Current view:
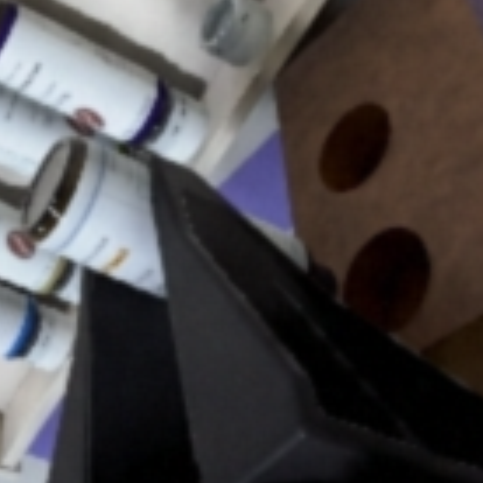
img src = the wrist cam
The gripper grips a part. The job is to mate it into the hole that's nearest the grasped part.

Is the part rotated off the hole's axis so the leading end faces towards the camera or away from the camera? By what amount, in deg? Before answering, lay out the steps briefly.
Leading end at (312,302)
50 mm back along its center line: (128,220)
If it were straight, that would be at (134,219)
The difference has a component of 5.0 px away from the camera
At about 1.95 px/mm, that's 5.0 / 1.95 = 2.6 mm
Its back end leans asin(2.6 / 50) = 3° that way, so its leading end points towards the camera
Answer: towards, 3°
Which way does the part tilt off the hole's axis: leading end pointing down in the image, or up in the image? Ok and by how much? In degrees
up, 1°
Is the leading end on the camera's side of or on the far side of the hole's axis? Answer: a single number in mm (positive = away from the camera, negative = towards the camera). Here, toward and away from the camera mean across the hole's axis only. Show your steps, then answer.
Leading end at (312,302), hole at (384,281)
Gap along the axis ≈ 14.2 mm
Pushed straight in, it lands at (356,322)
Its miss has a component of 8.9 px away from the camera
Scale that way ≈ 2.89 px/mm
Offset = 8.9 / 2.89 = 3.1 mm
Answer: 3.1
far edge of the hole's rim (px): (349,266)
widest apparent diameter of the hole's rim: 117 px
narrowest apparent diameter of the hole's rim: 80 px
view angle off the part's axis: 56°
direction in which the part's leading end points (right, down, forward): [0.83, 0.43, 0.34]
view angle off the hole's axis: 49°
